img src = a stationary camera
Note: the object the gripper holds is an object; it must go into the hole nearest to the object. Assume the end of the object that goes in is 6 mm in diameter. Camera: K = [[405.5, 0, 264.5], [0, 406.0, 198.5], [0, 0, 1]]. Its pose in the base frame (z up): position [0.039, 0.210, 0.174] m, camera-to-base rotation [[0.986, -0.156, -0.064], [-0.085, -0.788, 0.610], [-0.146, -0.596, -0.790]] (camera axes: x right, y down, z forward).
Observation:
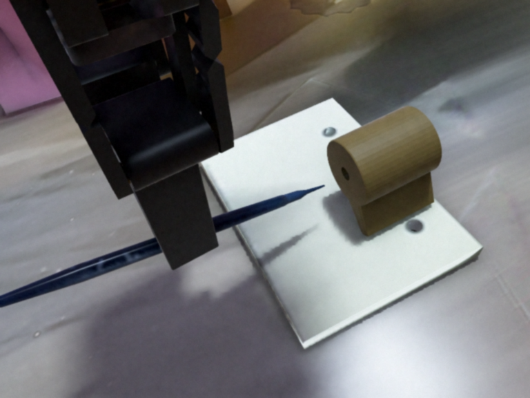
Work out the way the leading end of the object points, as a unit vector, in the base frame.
[0.86, 0.43, -0.29]
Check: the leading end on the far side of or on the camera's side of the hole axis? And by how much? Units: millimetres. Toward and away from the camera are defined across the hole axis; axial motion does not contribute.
6.9 mm to the far side
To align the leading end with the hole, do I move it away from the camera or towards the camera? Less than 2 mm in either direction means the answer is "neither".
Towards
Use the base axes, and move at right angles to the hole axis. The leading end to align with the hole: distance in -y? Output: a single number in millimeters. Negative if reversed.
3.2
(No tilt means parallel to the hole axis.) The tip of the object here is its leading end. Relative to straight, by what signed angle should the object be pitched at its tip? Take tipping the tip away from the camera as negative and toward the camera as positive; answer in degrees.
+17°
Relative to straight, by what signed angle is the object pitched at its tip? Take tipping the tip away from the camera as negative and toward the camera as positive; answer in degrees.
-17°
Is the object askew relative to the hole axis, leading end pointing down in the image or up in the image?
Down
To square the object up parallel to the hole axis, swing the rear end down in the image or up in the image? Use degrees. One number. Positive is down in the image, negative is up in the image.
5
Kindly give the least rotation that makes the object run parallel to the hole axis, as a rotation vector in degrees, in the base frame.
[6, -16, -5]
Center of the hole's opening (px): (345, 173)
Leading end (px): (324, 185)
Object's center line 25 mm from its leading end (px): (285, 199)
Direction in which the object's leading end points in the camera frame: [0.85, -0.30, 0.43]
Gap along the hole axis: 10.8 mm
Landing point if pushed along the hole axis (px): (341, 177)
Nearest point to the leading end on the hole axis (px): (327, 182)
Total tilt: 18°
